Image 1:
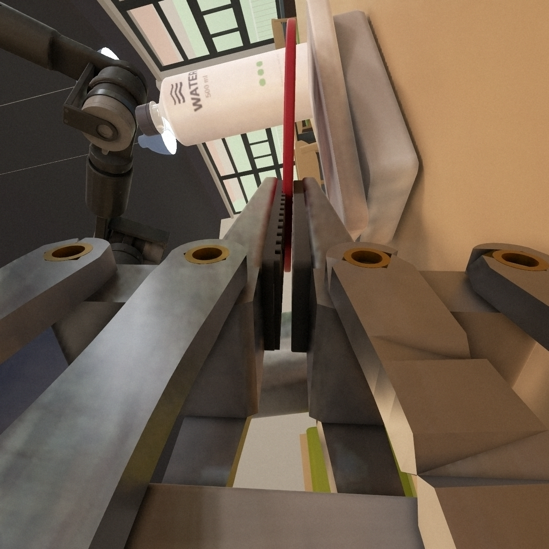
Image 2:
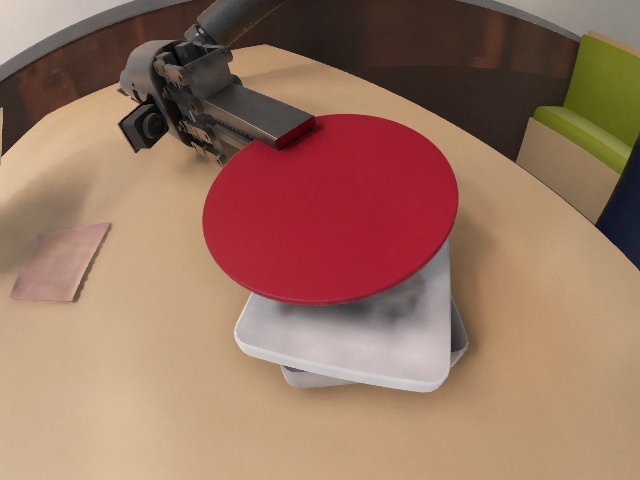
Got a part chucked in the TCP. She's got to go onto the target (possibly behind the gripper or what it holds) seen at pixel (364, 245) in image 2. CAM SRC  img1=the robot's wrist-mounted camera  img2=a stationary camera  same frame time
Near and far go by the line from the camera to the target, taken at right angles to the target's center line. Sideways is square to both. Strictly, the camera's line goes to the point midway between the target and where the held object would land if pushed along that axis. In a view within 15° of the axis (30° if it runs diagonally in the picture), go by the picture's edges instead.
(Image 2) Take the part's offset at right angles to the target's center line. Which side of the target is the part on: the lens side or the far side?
the far side
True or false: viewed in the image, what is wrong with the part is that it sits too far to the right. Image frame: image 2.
False
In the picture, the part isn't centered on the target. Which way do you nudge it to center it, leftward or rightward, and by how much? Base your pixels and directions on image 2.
Rightward, 14 mm
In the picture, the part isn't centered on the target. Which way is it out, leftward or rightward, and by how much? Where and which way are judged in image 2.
Leftward, 14 mm
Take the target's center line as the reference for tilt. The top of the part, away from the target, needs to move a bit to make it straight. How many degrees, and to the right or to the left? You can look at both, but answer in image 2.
6.3° to the right
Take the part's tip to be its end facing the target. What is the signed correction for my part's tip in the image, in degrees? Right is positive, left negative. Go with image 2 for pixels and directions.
-6.3°
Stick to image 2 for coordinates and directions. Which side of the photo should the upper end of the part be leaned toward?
The right.
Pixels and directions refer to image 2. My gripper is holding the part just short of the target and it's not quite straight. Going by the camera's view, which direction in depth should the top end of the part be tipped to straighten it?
Away from the camera
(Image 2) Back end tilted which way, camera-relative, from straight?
Toward the camera.
